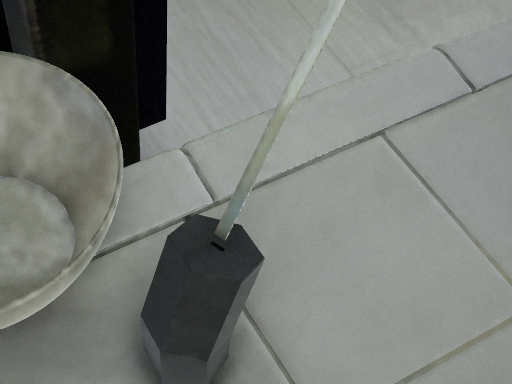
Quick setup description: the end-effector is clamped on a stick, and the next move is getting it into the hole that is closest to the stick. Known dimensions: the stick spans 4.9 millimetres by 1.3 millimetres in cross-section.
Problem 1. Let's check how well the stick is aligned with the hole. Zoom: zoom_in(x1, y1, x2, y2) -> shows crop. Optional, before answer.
zoom_in(170, 160, 280, 270)
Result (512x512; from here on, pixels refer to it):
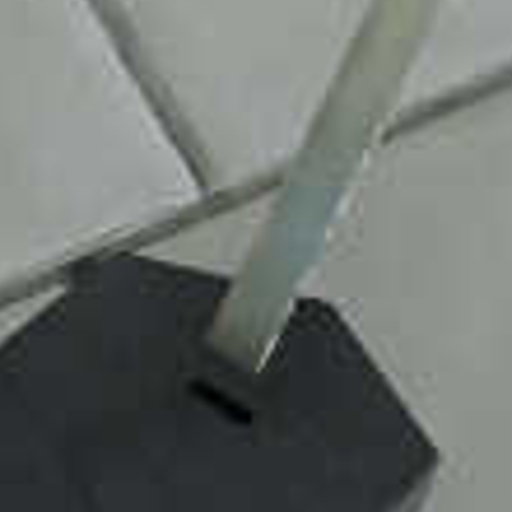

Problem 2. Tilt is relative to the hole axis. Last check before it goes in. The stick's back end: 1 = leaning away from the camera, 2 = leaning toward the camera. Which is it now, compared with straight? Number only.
1

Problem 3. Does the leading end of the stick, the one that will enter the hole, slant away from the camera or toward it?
toward

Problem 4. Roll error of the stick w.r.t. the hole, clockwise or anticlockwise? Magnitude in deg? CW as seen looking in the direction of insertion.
clockwise, 2°

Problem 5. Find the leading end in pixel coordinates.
[233, 354]

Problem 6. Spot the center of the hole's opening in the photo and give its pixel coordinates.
[220, 401]

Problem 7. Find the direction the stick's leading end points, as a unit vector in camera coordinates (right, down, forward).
[-0.39, 0.77, 0.50]

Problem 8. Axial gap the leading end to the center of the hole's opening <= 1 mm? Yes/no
no

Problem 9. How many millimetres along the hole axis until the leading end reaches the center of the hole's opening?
3 mm

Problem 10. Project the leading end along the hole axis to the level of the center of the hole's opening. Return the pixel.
[220, 386]

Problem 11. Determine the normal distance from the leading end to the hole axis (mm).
2 mm
